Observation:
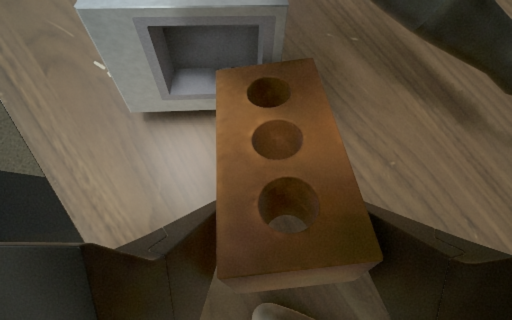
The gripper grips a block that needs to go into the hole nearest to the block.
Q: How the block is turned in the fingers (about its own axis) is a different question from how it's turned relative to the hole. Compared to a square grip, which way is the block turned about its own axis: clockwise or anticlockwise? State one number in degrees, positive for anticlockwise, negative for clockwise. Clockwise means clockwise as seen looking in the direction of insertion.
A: 2
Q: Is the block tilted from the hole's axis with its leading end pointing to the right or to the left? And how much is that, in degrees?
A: left, 1 degree
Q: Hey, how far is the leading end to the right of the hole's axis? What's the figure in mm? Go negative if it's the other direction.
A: 28.2
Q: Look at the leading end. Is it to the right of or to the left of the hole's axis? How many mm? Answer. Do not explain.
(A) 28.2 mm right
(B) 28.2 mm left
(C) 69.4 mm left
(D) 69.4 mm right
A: A
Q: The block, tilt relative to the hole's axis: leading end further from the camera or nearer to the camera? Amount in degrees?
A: further, 1 degree
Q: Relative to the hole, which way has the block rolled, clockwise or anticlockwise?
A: anticlockwise
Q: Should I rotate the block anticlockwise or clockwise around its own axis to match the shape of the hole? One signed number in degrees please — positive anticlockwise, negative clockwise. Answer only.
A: -7
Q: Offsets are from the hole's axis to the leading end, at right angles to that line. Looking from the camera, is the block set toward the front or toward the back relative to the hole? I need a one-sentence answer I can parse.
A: It is set toward the back.
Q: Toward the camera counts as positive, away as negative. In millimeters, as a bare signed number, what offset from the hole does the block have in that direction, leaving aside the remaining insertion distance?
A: -18.2
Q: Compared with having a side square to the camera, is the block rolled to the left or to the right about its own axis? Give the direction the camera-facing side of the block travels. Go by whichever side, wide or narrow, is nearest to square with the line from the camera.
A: right
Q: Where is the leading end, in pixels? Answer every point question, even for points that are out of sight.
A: [266, 91]
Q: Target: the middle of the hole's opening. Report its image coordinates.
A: [211, 63]
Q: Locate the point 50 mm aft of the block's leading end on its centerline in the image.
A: [278, 165]
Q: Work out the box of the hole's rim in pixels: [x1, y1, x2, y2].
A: [146, 24, 264, 95]
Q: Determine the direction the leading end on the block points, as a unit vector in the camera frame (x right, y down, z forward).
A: [-0.09, -0.83, 0.56]
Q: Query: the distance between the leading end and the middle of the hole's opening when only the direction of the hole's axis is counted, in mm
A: 2.7 mm
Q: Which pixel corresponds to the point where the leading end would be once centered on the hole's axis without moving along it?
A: [211, 67]
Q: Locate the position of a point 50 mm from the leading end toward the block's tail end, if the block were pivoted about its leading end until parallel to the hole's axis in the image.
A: [277, 166]
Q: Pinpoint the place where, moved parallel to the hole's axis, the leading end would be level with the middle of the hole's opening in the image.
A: [265, 88]
